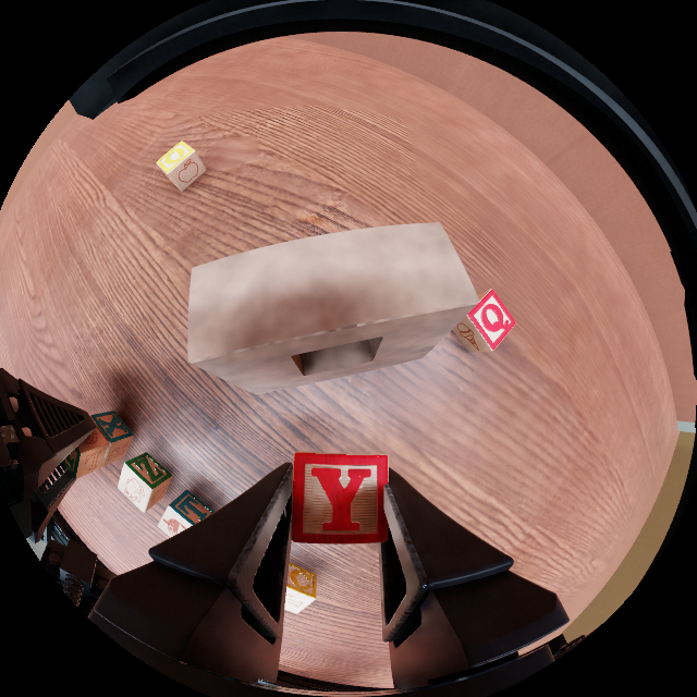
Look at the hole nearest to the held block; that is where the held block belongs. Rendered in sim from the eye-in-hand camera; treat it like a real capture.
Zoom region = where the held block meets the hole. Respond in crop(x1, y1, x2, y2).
crop(160, 230, 510, 580)
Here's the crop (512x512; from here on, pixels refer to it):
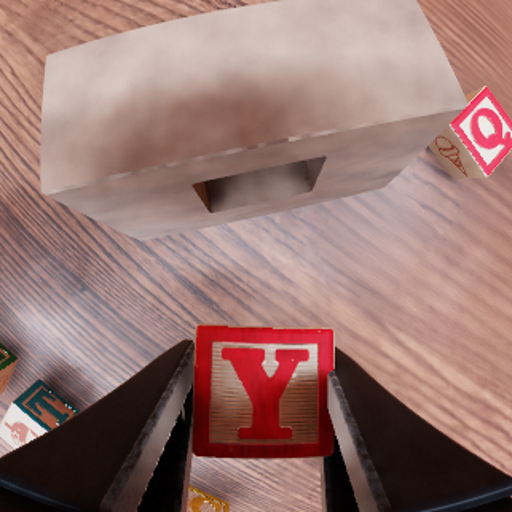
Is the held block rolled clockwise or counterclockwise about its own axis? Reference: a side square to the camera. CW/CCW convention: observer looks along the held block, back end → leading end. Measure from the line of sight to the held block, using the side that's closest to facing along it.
Clockwise
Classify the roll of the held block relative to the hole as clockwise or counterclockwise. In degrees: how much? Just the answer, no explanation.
Clockwise, 5 degrees
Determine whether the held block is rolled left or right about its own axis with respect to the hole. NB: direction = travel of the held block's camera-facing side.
Right
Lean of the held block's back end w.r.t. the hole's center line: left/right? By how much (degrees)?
Left, 14 degrees
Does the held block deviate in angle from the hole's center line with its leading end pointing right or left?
Right
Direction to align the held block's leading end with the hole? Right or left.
Right
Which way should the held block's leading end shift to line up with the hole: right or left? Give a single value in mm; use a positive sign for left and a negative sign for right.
-8
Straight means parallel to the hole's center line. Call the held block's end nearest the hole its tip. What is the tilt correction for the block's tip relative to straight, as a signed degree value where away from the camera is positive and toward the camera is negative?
-8°
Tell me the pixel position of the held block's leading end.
(261, 328)
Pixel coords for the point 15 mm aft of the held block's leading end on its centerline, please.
(260, 387)
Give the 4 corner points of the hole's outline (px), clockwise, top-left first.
(190, 184), (327, 155), (311, 191), (210, 213)
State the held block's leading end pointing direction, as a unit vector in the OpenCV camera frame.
[0.01, -0.90, 0.44]
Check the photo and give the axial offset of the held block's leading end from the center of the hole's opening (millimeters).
35 mm
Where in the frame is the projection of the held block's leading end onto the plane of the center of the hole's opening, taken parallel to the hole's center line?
(232, 197)
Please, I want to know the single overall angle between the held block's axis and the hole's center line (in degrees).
16 degrees
